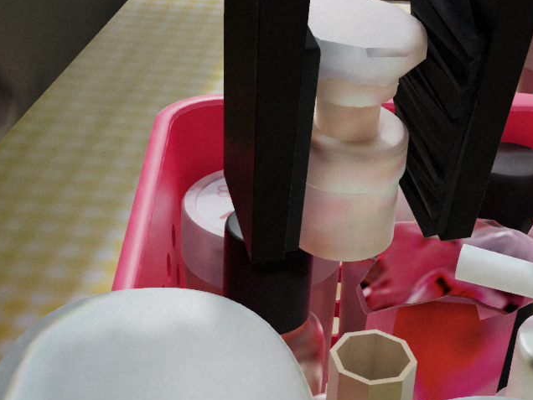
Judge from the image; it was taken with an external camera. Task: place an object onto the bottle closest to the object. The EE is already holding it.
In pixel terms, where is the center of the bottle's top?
(372, 355)

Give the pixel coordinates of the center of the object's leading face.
(338, 227)

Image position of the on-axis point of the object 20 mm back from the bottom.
(348, 148)

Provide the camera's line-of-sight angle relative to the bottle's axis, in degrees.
51 degrees

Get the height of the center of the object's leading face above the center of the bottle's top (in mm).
33.1 mm

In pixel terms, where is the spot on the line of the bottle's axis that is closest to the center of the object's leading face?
(385, 233)

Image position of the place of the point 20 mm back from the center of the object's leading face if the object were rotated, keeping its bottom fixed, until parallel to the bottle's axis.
(344, 143)

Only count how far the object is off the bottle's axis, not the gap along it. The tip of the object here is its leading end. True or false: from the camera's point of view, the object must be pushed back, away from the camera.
False

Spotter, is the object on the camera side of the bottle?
No

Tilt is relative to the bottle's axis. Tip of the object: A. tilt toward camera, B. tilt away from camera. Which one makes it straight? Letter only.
A
